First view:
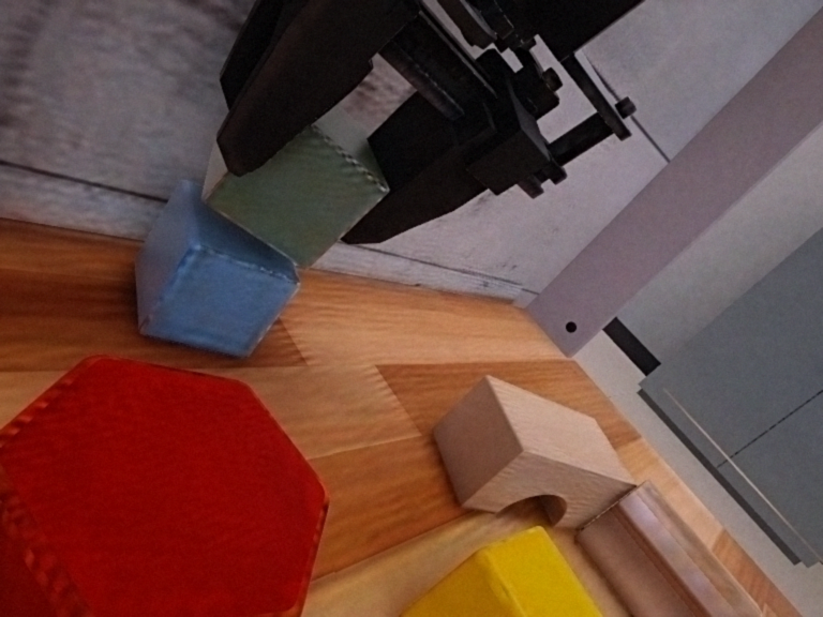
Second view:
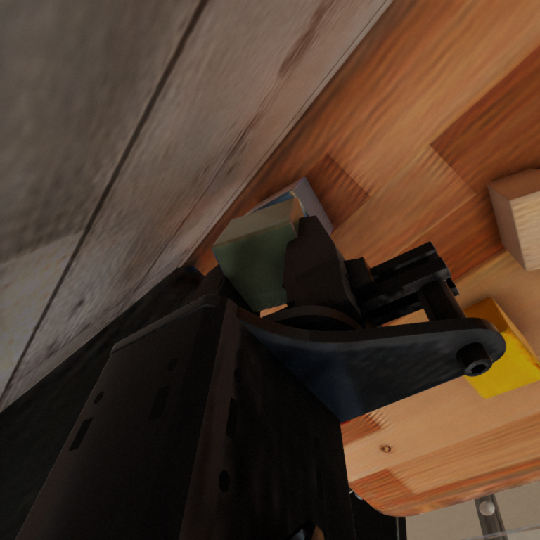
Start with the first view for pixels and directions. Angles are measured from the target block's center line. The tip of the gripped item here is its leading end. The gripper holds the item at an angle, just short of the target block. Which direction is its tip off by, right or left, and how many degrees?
Left, 8 degrees
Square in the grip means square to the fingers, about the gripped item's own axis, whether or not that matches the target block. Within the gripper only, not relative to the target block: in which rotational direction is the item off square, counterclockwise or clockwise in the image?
Clockwise
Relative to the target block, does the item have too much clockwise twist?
Yes.
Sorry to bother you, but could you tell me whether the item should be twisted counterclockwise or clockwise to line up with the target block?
Counterclockwise
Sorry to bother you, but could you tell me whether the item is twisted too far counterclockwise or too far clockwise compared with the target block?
Clockwise
